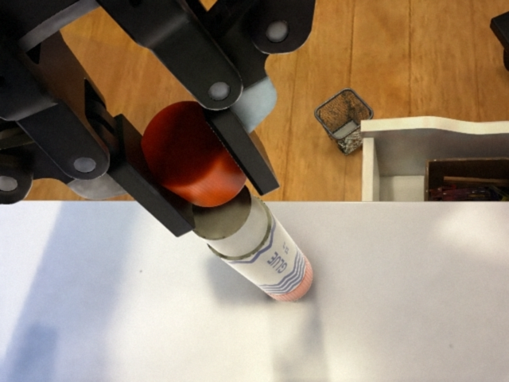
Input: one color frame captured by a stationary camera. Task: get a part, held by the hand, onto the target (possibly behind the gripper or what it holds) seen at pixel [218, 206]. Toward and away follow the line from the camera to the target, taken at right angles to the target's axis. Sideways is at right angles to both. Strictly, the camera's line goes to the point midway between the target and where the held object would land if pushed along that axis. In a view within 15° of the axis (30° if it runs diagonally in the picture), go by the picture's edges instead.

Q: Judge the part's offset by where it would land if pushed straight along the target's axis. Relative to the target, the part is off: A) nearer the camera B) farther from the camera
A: B

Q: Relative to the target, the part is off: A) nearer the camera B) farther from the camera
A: B

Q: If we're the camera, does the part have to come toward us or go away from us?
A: toward us

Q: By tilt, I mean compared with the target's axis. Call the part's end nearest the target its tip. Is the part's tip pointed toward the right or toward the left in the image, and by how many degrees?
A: Toward the right, 5.3°

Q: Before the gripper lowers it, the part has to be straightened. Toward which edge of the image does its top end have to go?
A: Right

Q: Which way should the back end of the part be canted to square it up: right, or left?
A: It should be canted right.

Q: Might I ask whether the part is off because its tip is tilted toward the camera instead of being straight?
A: No

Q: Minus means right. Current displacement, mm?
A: -7.3 mm

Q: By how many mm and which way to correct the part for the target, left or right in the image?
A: 7.3 mm left
